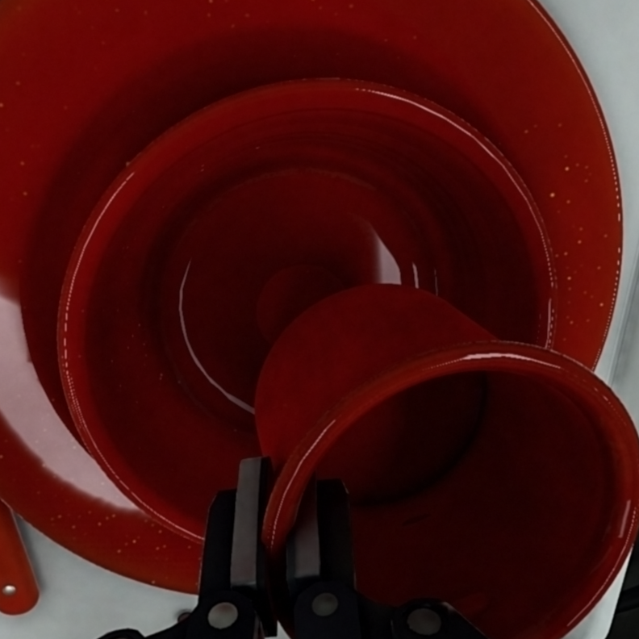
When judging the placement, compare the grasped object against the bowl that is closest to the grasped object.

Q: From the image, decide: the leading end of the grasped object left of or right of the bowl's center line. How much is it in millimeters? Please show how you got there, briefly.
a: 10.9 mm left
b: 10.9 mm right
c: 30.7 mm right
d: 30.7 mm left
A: Leading end at (375, 401), bowl at (333, 360)
Gap along the axis ≈ 10.9 mm
Pushed straight in, it lands at (366, 387)
Its miss has a component of 31.8 px right
Scale that way ≈ 2.93 px/mm
Offset = 31.8 / 2.93 = 10.9 mm
=> b

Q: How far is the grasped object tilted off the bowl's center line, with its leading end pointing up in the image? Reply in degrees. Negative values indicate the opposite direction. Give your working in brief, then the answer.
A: Leading end at (375, 401)
50 mm back along its center line: (423, 473)
If it were straight, that would be at (430, 485)
The difference has a component of 12.5 px up in the image
At about 3.15 px/mm, that's 12.5 / 3.15 = 4.0 mm
Its rear end leans asin(4.0 / 50) = 5° that way, so its leading end points down in the image
=> -5

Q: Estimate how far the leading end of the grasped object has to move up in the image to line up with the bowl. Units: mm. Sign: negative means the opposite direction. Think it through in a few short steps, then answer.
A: Leading end at (375, 401), bowl at (333, 360)
Gap along the axis ≈ 10.9 mm
Pushed straight in, it lands at (366, 387)
Its miss has a component of 31.1 px down in the image
Scale that way ≈ 2.73 px/mm
Offset = 31.1 / 2.73 = 11.4 mm
=> 11.4

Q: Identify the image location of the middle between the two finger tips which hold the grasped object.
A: (284, 480)

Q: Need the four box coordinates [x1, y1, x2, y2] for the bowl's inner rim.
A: [71, 96, 548, 552]

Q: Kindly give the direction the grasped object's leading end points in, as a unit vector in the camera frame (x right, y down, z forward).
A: [-0.26, -0.42, 0.87]

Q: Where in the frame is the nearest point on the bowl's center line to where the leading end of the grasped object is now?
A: (342, 374)

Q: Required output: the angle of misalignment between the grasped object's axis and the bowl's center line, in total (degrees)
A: 5
